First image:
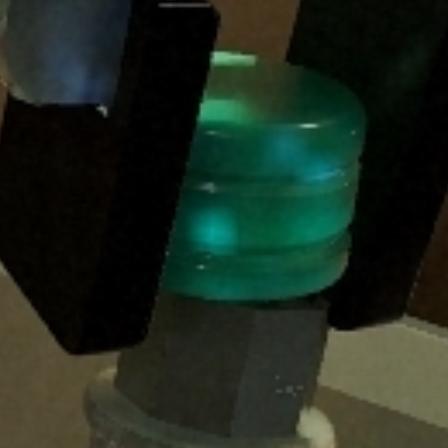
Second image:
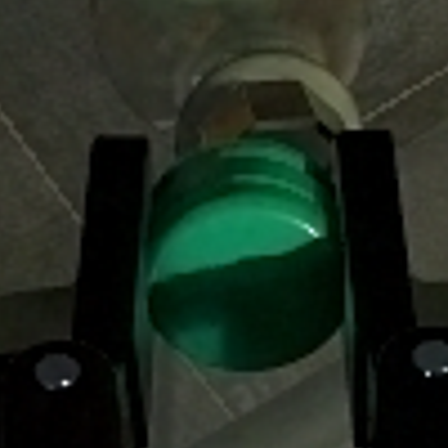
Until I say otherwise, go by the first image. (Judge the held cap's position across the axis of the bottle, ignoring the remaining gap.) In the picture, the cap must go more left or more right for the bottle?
More right
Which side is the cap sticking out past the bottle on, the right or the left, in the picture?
left
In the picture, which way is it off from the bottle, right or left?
left
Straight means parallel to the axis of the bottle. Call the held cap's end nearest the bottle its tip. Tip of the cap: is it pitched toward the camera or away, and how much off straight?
Away, 5°
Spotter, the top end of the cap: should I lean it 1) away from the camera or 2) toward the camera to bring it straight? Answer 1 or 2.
1
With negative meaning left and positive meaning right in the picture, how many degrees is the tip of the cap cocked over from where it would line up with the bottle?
4°
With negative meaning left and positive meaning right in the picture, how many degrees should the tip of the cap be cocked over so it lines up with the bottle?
-4°
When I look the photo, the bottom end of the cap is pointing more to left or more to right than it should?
right
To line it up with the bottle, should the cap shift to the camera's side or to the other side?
the other side
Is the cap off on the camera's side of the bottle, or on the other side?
the camera's side
